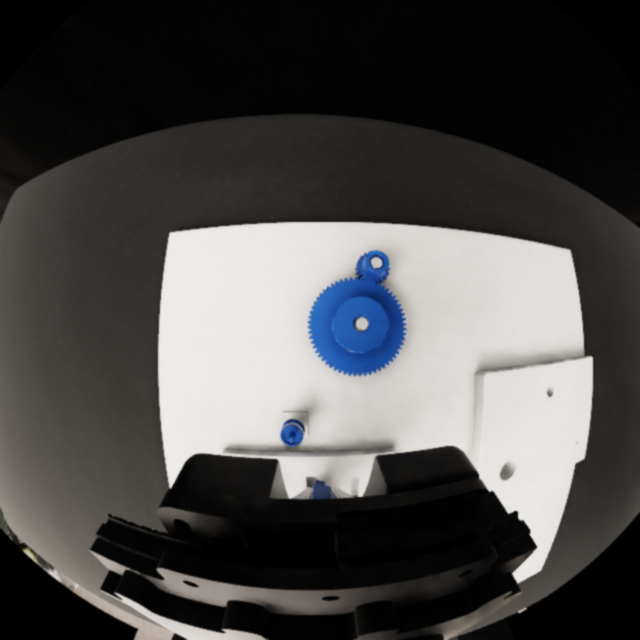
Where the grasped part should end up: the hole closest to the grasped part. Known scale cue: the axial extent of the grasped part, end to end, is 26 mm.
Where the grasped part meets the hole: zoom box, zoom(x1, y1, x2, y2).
zoom(270, 440, 370, 540)
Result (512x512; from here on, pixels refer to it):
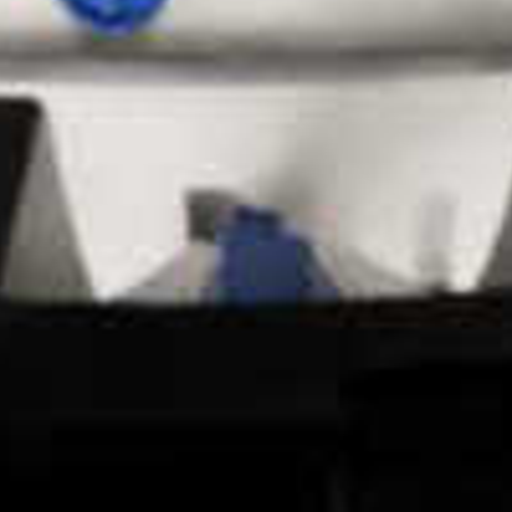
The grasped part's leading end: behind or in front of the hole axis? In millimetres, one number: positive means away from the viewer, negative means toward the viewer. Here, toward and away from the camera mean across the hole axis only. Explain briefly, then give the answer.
Leading end at (250, 260), hole at (226, 249)
Gap along the axis ≈ 0.5 mm
Pushed straight in, it lands at (249, 259)
Its miss has a component of 9.9 px away from the viewer
Scale that way ≈ 6.37 px/mm
Offset = 9.9 / 6.37 = 1.6 mm
So: +1.6
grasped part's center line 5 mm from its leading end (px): (250, 279)
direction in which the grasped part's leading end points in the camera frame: [-0.02, 0.11, 0.99]
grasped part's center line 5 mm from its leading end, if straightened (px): (250, 278)
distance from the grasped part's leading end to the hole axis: 3.3 mm
